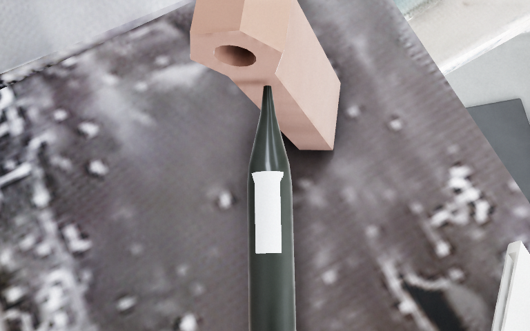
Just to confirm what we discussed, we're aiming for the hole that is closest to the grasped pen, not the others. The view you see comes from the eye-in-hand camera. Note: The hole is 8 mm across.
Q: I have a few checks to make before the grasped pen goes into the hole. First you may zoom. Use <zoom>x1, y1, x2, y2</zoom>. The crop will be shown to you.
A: <zoom>150, 20, 360, 230</zoom>
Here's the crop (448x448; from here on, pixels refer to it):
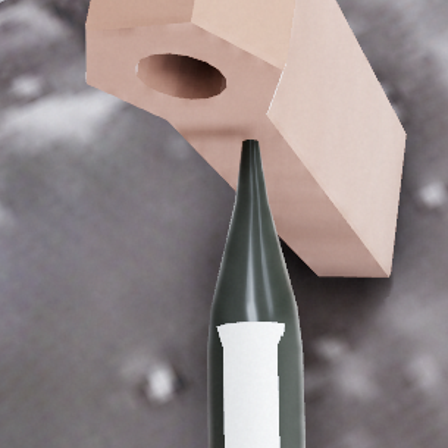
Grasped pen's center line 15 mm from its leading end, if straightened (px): (227, 293)
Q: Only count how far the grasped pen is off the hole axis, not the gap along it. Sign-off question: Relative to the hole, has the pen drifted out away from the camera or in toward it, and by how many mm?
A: Out away from the camera, 8 mm
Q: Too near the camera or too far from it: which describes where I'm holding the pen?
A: Too far from it.
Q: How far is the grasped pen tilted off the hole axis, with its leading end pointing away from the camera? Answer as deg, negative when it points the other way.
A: -5
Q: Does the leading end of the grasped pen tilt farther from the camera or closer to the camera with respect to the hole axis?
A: Closer
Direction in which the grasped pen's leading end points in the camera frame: [-0.02, -0.98, 0.18]
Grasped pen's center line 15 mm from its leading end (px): (253, 298)
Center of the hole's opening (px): (181, 77)
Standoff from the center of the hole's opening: 1 mm
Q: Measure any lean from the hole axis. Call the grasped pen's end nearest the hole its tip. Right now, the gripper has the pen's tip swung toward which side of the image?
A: Left
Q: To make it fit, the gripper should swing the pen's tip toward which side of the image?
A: Right
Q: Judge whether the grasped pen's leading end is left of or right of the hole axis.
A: Right
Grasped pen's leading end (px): (250, 142)
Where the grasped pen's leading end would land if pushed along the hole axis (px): (252, 128)
